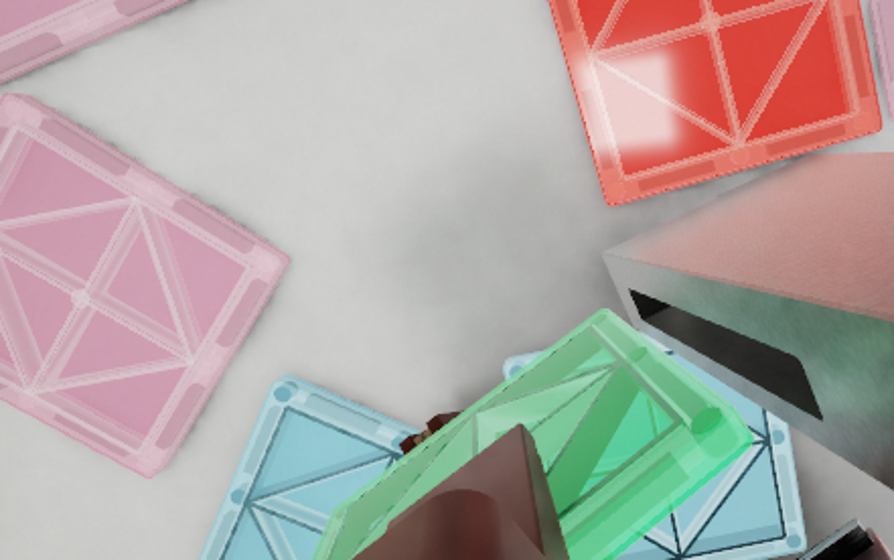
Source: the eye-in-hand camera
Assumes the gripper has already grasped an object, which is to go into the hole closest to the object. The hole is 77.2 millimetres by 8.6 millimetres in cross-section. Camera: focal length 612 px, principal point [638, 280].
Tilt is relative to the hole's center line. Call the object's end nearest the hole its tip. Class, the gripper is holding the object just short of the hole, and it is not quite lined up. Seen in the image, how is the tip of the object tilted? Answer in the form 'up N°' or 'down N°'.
up 10°

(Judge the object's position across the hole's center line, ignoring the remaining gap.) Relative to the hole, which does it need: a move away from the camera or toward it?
toward

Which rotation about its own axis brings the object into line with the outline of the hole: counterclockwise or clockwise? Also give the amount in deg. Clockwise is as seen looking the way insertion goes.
Counterclockwise, 2 degrees

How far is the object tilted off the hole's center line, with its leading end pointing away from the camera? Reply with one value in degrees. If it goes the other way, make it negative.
-4
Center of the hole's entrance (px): [692, 332]
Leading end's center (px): [658, 352]
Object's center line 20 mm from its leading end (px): [568, 421]
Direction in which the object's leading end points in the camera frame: [0.79, -0.59, 0.14]
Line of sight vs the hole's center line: 76 degrees
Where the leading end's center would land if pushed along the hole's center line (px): [686, 337]
